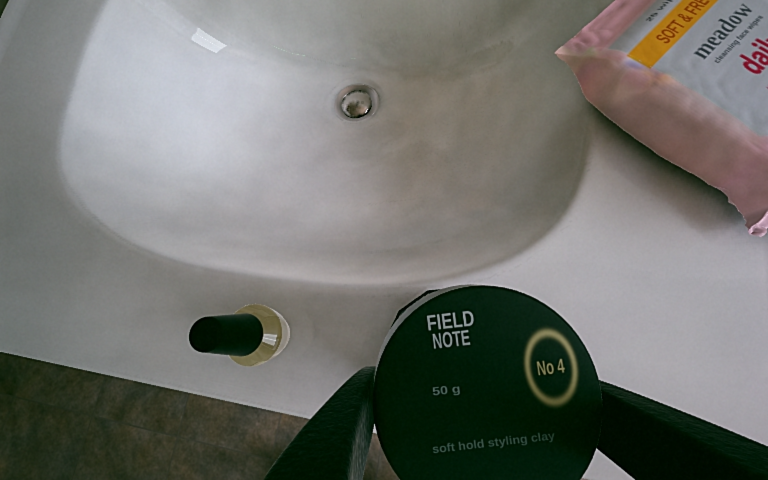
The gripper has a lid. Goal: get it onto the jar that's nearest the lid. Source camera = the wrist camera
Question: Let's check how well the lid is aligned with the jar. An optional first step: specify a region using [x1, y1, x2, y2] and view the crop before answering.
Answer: [310, 120, 670, 480]
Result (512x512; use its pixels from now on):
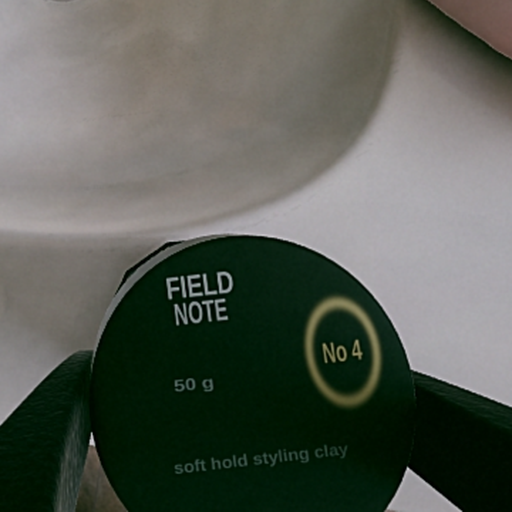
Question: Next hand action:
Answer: Swing the lid's back end 7.0° left and 7.9° up in the image, pivoting on its leading end. Shift the lid 5 mm left and 6 mm up in the image. Then guide it straight on.
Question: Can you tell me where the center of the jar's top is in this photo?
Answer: (203, 338)
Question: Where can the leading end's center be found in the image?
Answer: (231, 374)
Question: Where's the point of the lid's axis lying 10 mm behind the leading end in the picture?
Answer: (241, 387)
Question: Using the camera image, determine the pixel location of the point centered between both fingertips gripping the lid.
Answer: (219, 373)
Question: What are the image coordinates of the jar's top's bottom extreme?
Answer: (208, 451)
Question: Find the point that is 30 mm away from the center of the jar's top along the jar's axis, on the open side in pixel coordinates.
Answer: (211, 349)
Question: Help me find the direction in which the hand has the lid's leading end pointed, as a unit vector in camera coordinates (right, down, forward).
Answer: [0.00, 0.11, 0.99]
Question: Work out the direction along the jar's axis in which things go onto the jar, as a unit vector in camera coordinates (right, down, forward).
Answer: [0.13, 0.24, 0.96]
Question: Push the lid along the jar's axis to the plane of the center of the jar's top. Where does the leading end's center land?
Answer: (220, 359)
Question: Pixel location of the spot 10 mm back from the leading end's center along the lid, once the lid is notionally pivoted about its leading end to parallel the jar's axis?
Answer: (236, 381)
